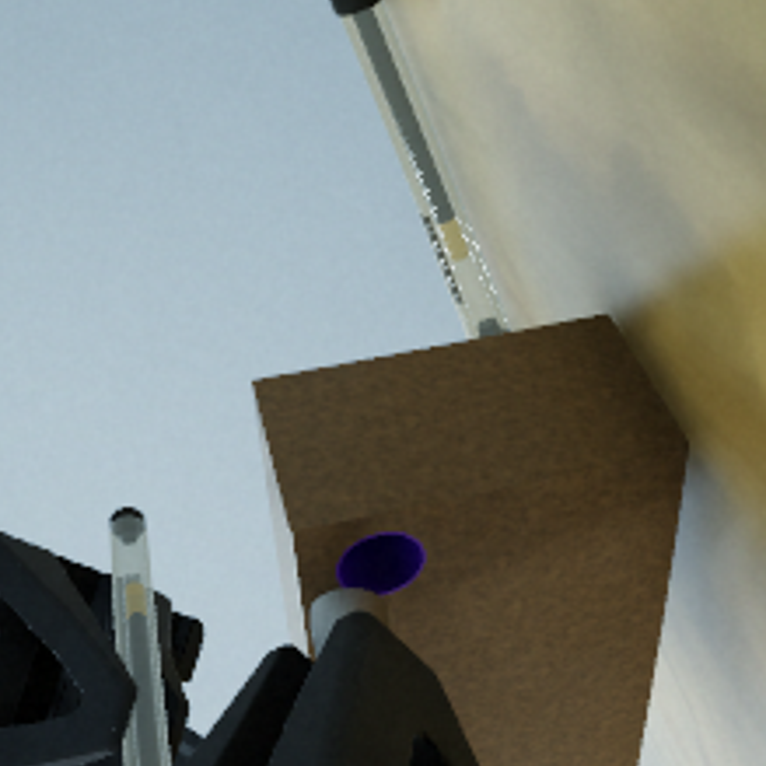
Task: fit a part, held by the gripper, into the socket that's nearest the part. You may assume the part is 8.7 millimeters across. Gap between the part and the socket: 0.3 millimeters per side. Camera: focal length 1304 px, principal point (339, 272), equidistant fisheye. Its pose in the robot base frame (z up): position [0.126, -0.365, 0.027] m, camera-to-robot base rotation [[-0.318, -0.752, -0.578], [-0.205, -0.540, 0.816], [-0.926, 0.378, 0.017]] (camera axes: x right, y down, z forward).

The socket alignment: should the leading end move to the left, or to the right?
Right
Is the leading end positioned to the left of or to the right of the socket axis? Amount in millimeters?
Left, 4.8 mm
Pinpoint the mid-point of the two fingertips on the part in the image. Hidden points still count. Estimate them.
(352, 662)
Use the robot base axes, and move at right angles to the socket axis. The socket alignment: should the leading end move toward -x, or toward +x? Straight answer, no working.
+x
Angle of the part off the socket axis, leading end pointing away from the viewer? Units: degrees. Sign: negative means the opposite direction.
-4.0
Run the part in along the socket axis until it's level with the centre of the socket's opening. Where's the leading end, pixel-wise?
(346, 600)
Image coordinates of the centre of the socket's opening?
(381, 564)
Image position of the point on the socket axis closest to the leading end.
(384, 576)
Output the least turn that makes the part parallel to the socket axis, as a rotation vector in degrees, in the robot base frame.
[11, 0, 3]
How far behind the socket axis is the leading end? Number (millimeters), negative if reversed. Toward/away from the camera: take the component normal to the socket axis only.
4.0
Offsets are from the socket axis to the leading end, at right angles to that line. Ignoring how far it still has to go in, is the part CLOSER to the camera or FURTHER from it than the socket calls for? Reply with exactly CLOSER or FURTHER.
FURTHER
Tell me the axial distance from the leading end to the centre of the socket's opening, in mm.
1.7 mm
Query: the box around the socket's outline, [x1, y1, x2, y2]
[339, 534, 422, 594]
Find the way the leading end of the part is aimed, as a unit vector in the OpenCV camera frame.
[-0.03, -0.64, 0.77]
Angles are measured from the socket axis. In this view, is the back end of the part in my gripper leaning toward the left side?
Yes
